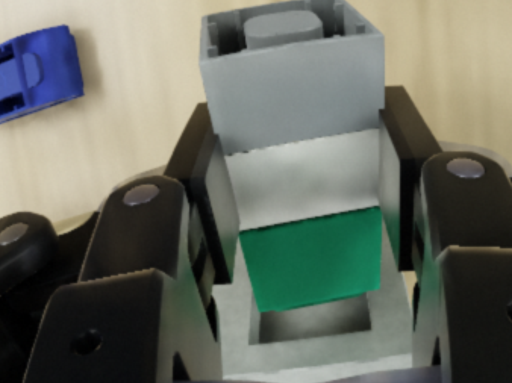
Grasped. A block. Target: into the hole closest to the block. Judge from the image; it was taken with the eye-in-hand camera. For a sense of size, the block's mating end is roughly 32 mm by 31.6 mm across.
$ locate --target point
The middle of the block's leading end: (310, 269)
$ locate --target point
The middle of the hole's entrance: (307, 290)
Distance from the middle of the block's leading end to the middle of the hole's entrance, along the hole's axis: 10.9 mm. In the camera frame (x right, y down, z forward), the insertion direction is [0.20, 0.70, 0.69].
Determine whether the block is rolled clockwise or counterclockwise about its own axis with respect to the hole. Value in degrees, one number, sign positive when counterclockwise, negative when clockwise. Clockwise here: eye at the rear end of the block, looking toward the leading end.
9
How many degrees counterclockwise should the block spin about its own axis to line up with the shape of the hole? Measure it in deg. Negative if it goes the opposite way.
-9
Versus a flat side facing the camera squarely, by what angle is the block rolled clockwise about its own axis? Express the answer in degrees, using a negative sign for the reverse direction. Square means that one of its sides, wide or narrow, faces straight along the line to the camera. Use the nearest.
-6
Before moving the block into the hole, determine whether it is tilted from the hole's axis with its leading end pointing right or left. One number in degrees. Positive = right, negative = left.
-5
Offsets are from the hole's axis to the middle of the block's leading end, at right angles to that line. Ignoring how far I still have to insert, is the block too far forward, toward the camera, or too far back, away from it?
It's too far forward.
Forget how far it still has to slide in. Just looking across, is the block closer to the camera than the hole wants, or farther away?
closer
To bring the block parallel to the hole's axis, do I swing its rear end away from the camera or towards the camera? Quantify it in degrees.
away, 1 degree
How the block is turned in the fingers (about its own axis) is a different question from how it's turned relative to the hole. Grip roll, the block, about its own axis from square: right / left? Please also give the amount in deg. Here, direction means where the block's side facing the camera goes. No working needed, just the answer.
right, 9 degrees
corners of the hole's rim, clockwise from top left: (253, 257), (359, 242), (373, 329), (248, 345)
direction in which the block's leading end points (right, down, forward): [0.11, 0.71, 0.70]
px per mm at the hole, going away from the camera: 2.5
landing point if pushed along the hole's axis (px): (316, 293)
